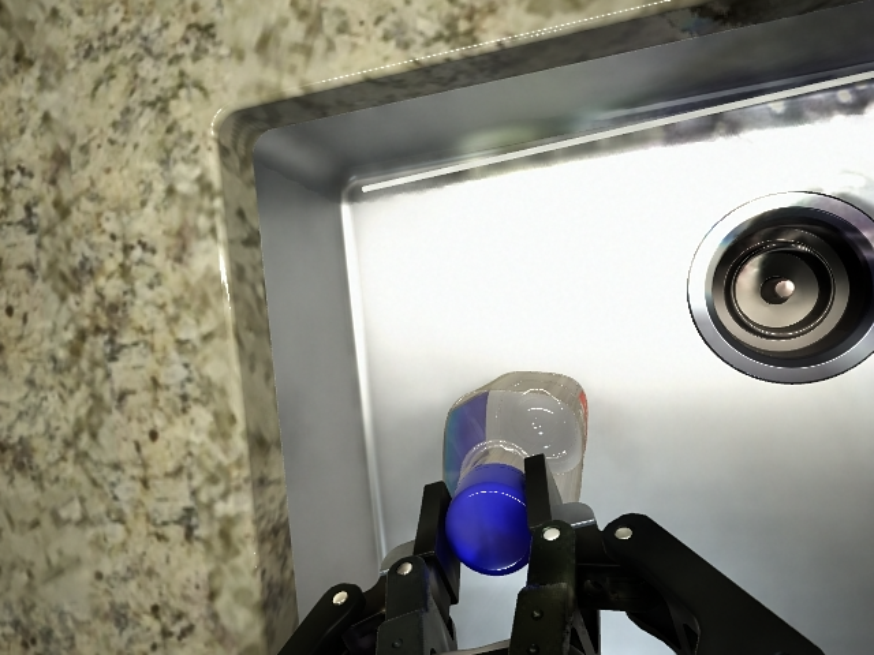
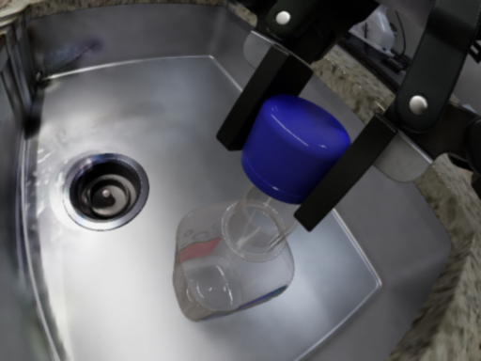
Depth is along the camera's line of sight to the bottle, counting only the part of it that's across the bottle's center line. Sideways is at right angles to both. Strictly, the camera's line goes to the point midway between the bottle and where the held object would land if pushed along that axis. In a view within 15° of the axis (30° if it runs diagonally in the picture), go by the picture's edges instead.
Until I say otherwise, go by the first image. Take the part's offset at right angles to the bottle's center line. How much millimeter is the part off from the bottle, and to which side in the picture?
5.0 mm to the right

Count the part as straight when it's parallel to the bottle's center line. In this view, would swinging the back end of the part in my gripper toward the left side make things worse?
No
